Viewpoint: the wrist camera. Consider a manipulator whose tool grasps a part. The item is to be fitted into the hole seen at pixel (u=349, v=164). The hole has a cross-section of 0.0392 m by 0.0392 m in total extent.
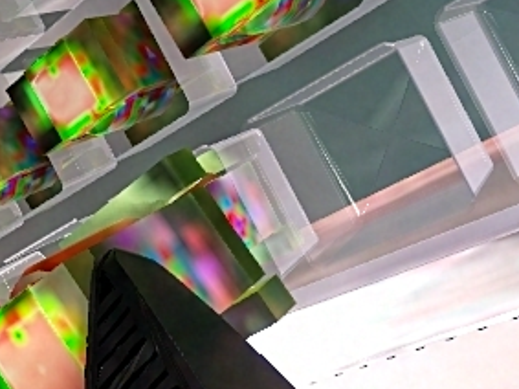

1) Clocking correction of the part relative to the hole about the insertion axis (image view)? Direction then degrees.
CW 7 deg
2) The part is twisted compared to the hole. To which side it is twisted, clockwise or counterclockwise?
Counterclockwise
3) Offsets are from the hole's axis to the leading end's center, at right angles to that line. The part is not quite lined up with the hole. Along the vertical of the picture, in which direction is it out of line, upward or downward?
Downward
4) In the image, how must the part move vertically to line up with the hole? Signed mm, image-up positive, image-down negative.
+13 mm
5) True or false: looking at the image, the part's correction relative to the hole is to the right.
True
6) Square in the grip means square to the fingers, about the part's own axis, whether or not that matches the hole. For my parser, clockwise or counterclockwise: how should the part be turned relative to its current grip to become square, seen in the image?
clockwise
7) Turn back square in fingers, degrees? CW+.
+6°
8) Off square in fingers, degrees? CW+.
-6°
